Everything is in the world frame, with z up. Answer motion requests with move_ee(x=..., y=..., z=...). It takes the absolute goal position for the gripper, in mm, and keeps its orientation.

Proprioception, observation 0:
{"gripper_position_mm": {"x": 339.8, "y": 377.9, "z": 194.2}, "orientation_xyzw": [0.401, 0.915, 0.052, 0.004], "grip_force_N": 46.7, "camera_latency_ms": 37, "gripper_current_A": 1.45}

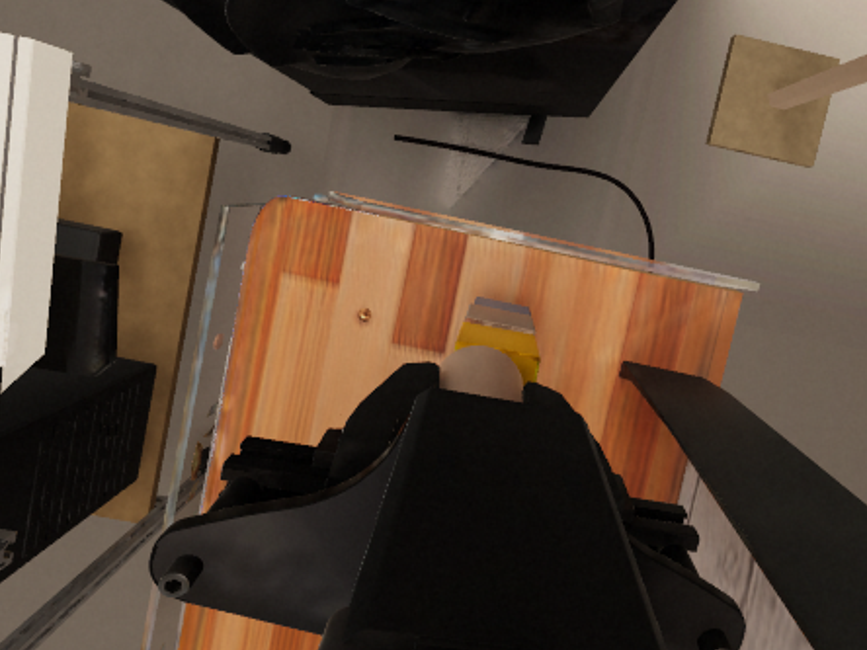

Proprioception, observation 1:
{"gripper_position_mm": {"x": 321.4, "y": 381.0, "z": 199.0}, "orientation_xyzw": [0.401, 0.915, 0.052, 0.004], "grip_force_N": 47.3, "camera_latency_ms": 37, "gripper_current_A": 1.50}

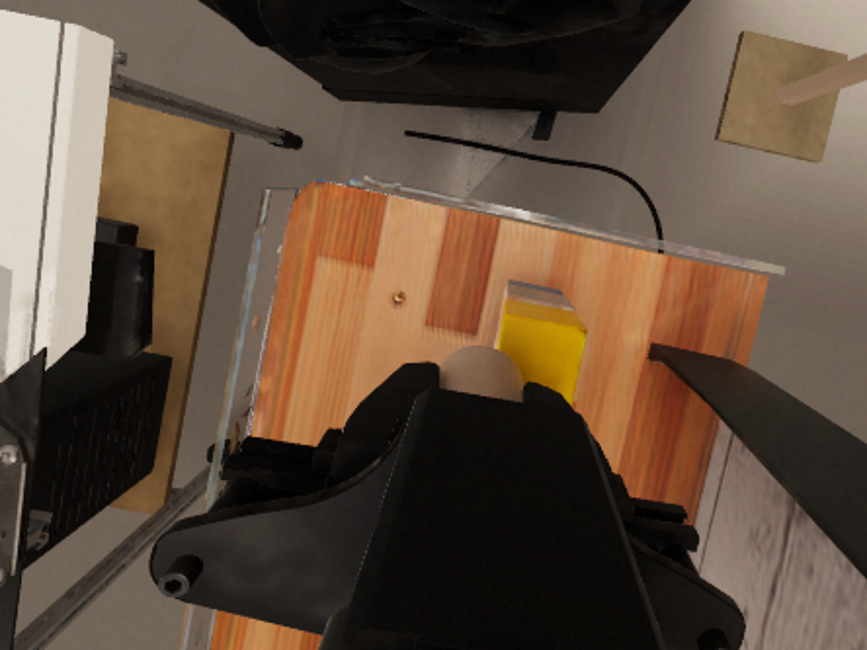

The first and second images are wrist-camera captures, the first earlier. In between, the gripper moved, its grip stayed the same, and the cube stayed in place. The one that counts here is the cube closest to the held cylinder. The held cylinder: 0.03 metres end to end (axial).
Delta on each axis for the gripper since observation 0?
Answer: {"x": -18.4, "y": 3.1, "z": 4.8}

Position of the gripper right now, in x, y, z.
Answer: {"x": 321.4, "y": 381.0, "z": 199.0}

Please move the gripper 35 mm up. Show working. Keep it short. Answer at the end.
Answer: Now at {"x": 321.4, "y": 381.0, "z": 199.0}
Move by {"x": 0.0, "y": 0.0, "z": 35.0}
x: 321.4 + 0.0 = 321.4
y: 381.0 + 0.0 = 381.0
z: 199.0 + 35.0 = 234.0
Answer: move_ee(x=321.4, y=381.0, z=234.0)

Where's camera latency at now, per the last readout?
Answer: 37 ms
